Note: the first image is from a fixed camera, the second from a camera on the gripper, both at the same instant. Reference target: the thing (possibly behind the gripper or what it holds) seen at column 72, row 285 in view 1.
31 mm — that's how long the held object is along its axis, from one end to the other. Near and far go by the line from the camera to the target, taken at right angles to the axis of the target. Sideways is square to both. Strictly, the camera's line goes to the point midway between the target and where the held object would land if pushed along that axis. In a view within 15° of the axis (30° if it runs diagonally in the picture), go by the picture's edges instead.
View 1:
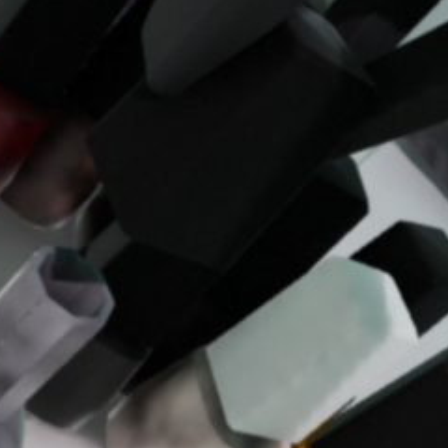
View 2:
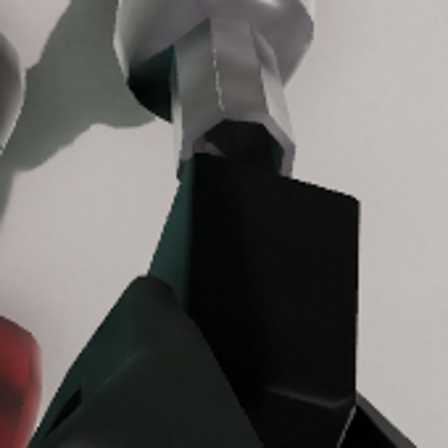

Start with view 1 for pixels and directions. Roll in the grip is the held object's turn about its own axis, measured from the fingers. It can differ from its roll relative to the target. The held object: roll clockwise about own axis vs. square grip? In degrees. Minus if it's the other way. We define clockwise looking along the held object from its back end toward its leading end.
-15
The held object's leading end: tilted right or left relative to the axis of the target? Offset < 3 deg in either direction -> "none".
none
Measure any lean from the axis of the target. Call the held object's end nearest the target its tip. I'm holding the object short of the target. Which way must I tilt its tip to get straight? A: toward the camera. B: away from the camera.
B
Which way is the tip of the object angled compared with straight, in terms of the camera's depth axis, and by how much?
Toward the camera, 6°
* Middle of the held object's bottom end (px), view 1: (155, 203)
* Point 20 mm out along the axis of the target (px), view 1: (154, 200)
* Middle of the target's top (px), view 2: (236, 162)
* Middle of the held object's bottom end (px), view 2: (250, 247)
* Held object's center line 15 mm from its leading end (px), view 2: (247, 336)
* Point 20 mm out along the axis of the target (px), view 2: (249, 251)
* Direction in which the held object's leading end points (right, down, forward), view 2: [0.01, -0.34, 0.94]
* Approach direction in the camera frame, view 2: [-0.09, -0.29, 0.95]
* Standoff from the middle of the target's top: 20.0 mm
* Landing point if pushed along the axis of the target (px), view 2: (237, 158)
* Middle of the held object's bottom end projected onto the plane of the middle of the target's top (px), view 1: (73, 288)
